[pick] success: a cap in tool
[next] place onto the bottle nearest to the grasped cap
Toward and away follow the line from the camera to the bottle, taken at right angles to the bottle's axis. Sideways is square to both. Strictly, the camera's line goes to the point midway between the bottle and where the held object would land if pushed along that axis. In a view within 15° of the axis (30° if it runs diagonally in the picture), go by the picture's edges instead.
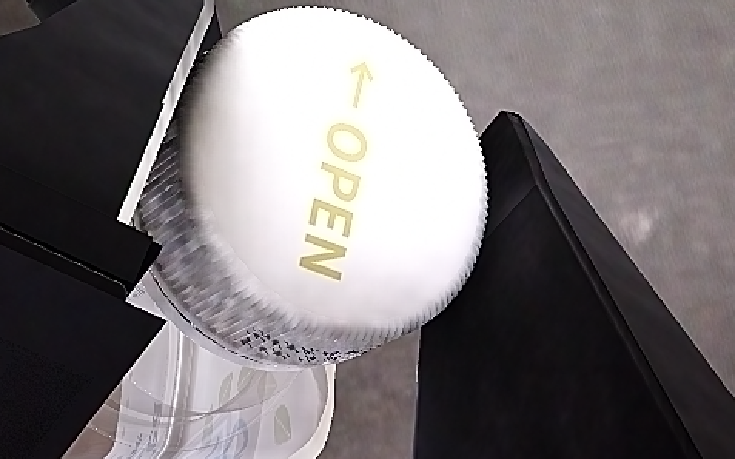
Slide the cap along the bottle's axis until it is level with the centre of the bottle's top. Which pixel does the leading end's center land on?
[251, 221]
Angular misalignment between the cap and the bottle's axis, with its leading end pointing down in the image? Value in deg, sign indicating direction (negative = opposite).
3
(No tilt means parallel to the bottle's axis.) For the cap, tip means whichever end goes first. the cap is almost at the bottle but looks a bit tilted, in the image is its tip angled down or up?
its tip is angled down.
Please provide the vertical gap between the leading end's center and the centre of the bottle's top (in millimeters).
5.5
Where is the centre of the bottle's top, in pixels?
[214, 282]
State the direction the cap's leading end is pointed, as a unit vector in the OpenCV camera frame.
[-0.46, 0.30, 0.84]
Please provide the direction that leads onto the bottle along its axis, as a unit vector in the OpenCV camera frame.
[-0.39, 0.21, 0.90]
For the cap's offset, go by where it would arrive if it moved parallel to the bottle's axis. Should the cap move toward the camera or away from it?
toward
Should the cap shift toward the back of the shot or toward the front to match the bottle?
Toward the front
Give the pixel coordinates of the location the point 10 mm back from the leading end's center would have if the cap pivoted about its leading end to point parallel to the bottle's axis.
[310, 193]
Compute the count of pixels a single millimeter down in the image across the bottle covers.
10.5
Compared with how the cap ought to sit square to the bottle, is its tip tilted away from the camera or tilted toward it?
Toward it
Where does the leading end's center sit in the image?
[271, 212]
